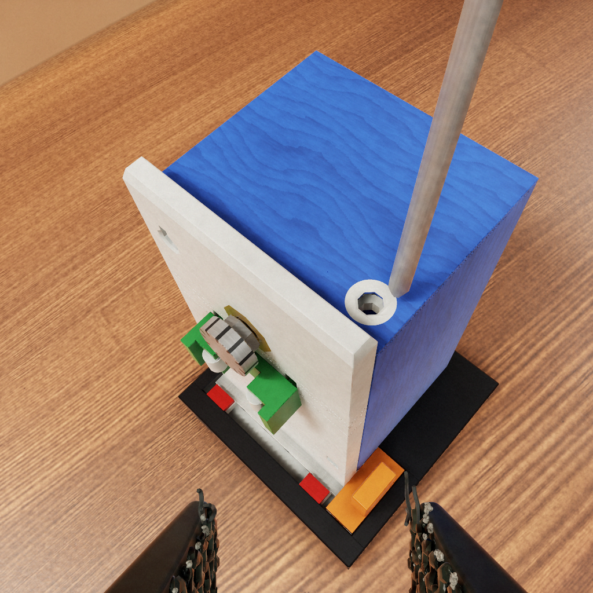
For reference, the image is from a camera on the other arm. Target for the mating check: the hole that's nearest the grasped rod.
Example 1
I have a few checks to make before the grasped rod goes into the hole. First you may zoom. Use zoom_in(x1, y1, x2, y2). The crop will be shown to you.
zoom_in(320, 240, 440, 360)
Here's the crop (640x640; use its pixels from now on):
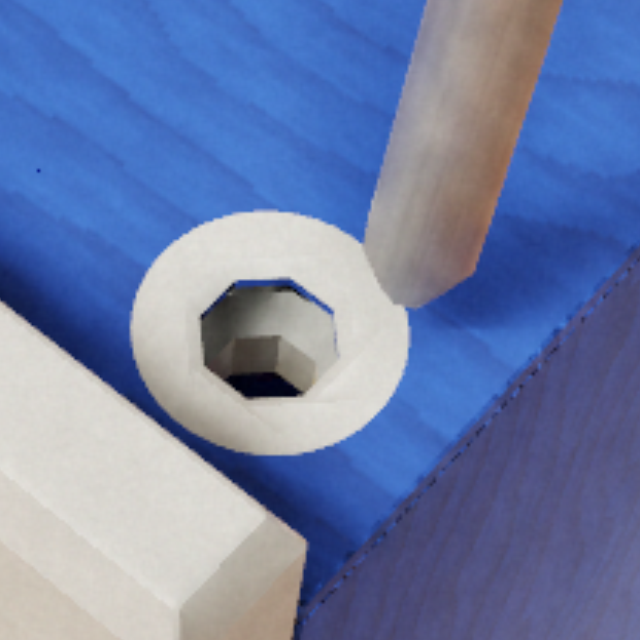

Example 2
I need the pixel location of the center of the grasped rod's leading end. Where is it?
(407, 289)

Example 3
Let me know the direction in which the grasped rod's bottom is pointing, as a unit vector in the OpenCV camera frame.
[-0.03, 0.58, 0.82]

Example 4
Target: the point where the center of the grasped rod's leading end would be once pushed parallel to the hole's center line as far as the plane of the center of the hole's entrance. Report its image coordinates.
(400, 324)

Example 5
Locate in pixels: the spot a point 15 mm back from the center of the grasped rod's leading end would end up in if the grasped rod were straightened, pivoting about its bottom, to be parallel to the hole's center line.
(431, 170)

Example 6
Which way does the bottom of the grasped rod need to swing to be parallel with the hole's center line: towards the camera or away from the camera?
away

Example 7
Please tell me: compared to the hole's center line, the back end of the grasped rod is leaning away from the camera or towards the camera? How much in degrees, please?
8° away

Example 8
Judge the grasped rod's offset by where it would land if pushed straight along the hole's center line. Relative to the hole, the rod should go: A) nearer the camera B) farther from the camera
A

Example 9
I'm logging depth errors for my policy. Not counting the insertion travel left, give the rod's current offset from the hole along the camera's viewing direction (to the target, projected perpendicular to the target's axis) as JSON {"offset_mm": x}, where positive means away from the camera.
{"offset_mm": 2.0}

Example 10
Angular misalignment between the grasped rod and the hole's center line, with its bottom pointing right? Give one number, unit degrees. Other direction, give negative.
-3

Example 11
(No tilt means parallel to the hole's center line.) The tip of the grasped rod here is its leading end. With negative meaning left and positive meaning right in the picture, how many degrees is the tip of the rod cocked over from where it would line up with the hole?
-3°

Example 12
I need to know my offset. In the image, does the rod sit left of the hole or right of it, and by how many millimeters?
Right of it, 8.3 mm

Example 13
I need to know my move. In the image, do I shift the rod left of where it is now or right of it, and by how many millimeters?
Left of it, 8.3 mm
